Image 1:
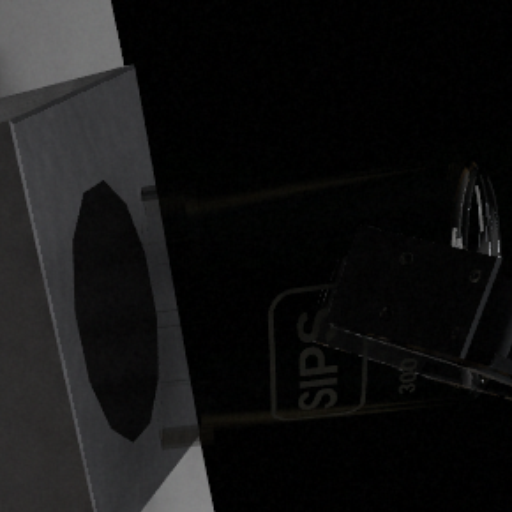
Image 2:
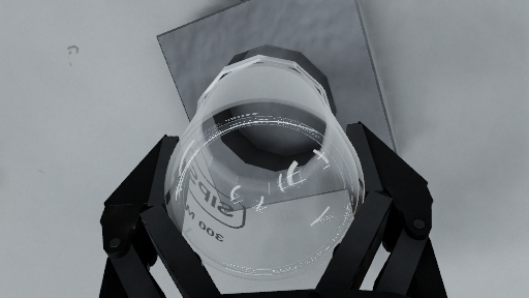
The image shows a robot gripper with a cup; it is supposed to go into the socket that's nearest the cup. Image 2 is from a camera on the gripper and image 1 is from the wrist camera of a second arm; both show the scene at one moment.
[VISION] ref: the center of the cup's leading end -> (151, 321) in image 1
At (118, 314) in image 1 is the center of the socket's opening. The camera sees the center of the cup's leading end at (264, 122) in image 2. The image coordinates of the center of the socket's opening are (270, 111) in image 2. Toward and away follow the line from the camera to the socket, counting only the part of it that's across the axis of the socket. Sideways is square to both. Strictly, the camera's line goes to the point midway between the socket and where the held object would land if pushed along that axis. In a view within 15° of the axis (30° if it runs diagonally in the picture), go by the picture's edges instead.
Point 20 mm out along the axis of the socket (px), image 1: (180, 303)
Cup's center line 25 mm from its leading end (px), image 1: (234, 310)
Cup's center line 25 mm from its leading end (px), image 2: (264, 136)
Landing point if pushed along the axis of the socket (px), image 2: (269, 117)
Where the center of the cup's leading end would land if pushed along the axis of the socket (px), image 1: (118, 327)
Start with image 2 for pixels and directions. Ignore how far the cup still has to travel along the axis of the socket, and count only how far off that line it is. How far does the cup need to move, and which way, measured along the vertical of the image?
4.0 mm toward the top
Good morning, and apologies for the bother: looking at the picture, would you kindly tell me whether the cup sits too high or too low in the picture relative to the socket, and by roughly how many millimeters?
Too low, by 4.0 mm
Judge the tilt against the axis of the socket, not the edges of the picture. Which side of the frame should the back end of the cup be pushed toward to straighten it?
Left
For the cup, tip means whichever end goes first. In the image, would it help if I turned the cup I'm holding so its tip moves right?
Yes
